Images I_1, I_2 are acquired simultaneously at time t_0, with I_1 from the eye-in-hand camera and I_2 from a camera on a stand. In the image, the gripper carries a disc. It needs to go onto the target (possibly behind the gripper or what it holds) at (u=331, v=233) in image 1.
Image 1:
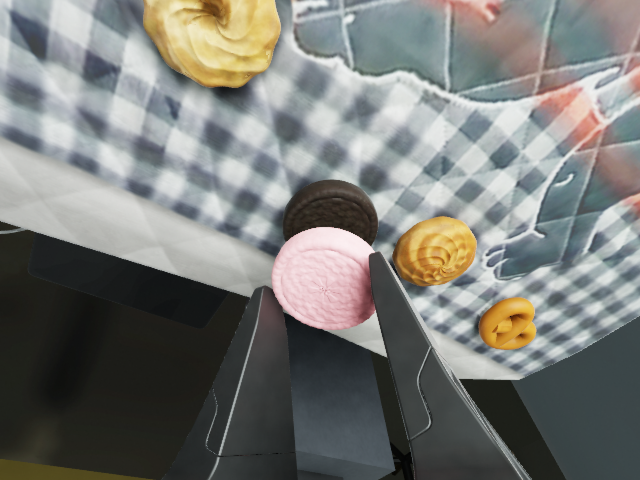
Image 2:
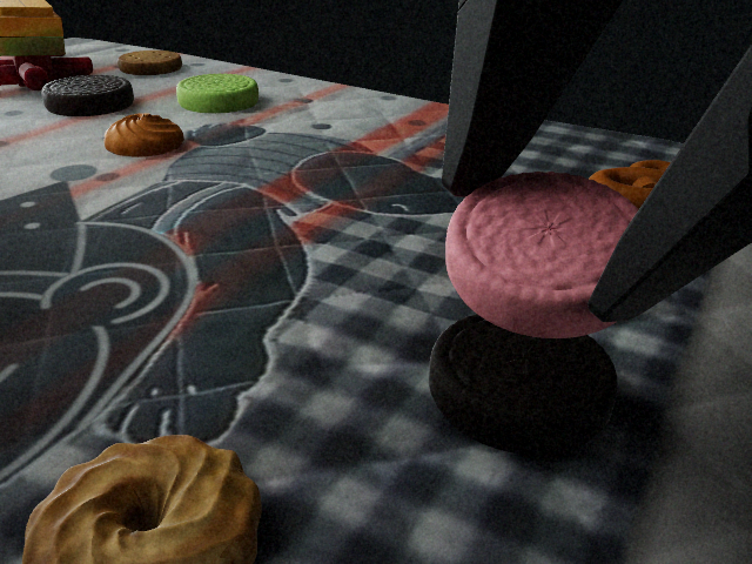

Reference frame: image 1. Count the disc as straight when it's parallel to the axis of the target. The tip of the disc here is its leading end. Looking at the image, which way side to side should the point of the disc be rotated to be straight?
Left
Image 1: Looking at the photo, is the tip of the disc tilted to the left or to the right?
To the right.
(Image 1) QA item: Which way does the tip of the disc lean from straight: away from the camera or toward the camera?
The tip leans 9° away from the camera.
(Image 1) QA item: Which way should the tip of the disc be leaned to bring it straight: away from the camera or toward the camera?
The tip should be leaned 9° toward the camera.
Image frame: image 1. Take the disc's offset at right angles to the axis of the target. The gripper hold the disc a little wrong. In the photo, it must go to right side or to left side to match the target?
Right side
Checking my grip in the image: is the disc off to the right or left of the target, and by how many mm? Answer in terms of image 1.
Left, 3 mm
